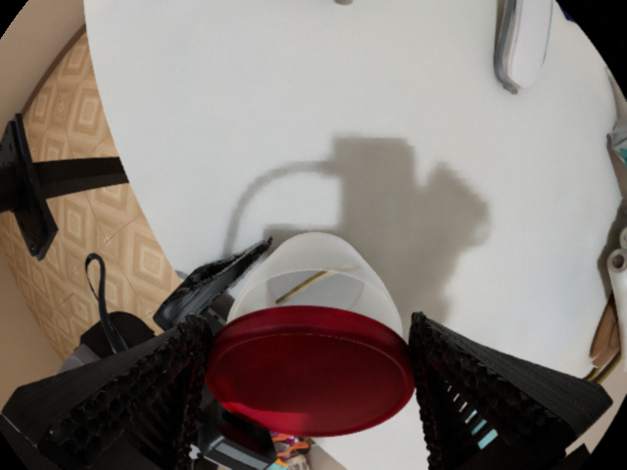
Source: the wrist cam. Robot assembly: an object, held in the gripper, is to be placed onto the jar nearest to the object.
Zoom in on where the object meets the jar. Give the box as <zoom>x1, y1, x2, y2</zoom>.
<zoom>130, 150, 450, 470</zoom>
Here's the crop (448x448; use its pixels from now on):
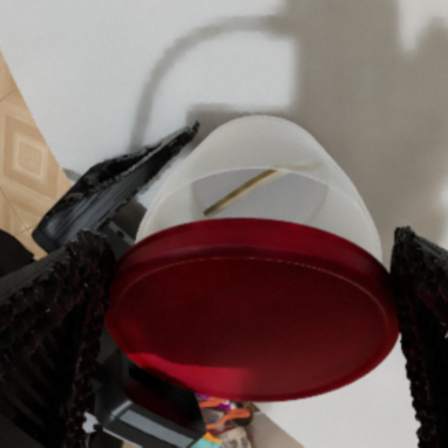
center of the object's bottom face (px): [251, 326]
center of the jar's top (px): [257, 280]
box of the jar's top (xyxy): [133, 166, 382, 354]
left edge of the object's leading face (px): [113, 308]
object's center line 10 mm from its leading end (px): [249, 350]
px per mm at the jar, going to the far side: 2.0
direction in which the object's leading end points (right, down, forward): [0.05, -0.39, 0.92]
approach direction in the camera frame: [0.02, -0.26, 0.96]
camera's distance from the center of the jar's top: 13.2 cm
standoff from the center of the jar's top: 15 mm
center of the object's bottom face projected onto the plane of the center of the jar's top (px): [252, 297]
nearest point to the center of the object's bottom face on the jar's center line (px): [256, 309]
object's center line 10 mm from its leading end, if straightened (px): [250, 348]

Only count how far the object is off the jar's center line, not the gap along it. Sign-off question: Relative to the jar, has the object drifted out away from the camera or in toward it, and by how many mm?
Out away from the camera, 9 mm

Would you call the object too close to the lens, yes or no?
No

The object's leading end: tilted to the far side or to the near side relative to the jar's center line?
near side

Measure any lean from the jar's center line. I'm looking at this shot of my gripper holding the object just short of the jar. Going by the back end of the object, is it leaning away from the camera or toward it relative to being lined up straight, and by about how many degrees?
Away from the camera, 8°

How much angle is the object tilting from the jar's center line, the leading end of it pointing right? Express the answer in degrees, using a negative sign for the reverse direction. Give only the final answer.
+1
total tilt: 8°
